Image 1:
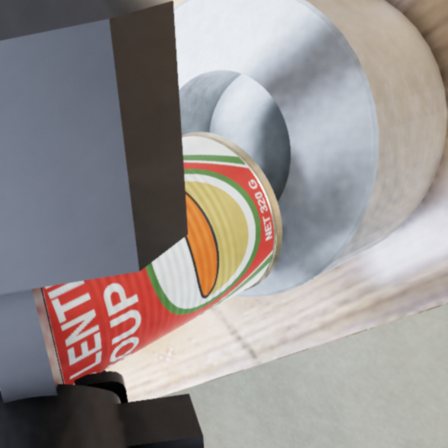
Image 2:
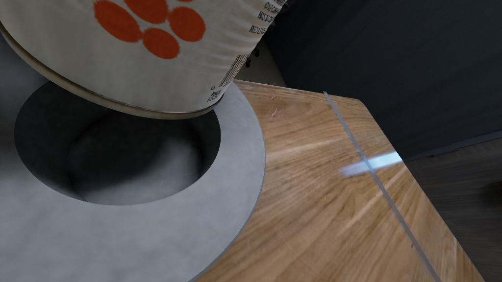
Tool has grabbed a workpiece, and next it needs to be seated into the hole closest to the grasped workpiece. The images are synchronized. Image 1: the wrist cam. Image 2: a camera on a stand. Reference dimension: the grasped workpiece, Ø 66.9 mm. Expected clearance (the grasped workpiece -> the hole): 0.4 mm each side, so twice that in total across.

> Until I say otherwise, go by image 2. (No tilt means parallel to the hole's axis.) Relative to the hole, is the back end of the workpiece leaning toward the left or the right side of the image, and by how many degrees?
Toward the right side, 8 degrees
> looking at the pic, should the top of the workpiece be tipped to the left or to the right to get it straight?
left
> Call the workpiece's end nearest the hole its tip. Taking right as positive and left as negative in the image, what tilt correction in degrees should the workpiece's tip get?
8°
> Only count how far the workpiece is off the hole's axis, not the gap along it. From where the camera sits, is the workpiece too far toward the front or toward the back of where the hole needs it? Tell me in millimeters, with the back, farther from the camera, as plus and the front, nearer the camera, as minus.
+23 mm
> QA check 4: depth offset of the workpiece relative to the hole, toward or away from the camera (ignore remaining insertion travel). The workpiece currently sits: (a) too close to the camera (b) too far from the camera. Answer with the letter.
b
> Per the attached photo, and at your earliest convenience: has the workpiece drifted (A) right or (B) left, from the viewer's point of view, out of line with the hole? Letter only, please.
A
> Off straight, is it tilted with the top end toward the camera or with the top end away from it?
Top away
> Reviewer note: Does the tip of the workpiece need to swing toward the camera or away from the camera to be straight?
The tip needs to swing 4° away from the camera.
